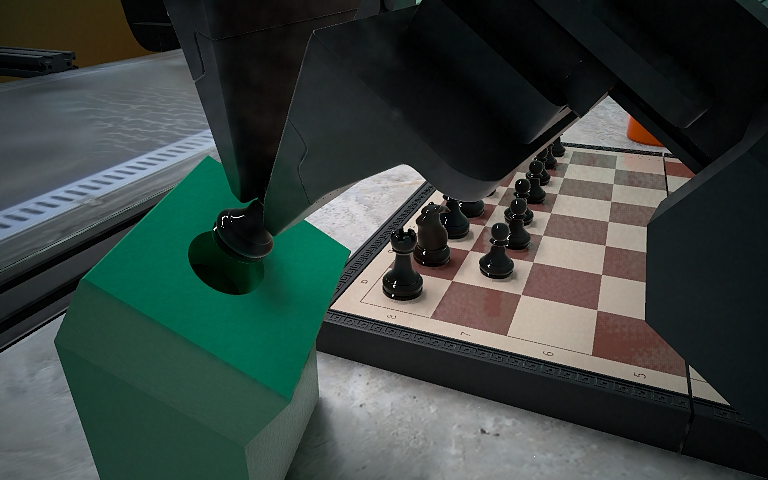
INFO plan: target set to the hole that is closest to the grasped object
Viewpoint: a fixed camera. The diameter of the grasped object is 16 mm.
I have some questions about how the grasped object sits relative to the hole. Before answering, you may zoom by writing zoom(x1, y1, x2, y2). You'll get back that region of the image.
zoom(150, 200, 310, 360)
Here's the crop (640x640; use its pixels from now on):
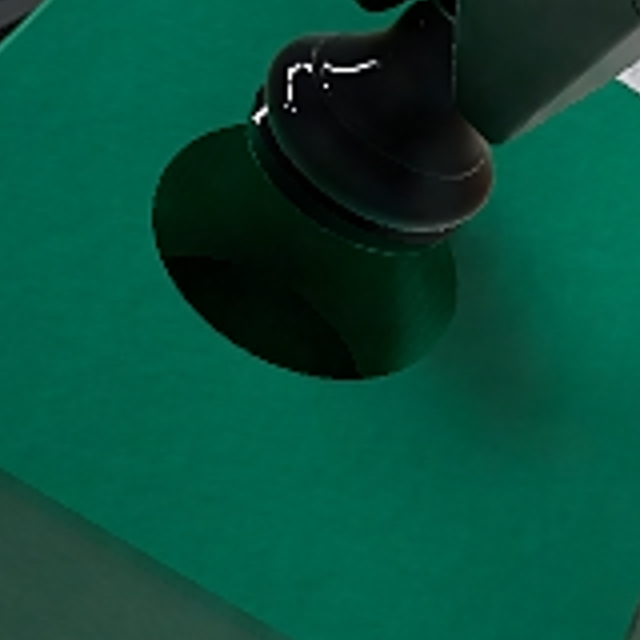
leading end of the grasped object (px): (346,174)
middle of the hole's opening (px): (310,247)
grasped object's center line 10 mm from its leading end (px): (432,65)
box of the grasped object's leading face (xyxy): [240, 91, 446, 261]
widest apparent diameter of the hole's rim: 325 px
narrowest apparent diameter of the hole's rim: 231 px
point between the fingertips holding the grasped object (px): (447,31)
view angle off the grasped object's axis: 59 degrees
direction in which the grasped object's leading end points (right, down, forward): [-0.63, 0.69, 0.35]
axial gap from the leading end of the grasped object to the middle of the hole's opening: 2 mm
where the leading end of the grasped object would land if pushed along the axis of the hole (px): (334,192)
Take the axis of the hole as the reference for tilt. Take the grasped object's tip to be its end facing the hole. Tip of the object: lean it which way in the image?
Right
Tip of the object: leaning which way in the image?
Left
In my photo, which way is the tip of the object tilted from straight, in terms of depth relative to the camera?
Toward the camera
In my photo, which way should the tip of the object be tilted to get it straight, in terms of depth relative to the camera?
Away from the camera
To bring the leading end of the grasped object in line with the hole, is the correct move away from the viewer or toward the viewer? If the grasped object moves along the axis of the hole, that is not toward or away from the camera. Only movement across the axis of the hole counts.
toward
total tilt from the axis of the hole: 14 degrees
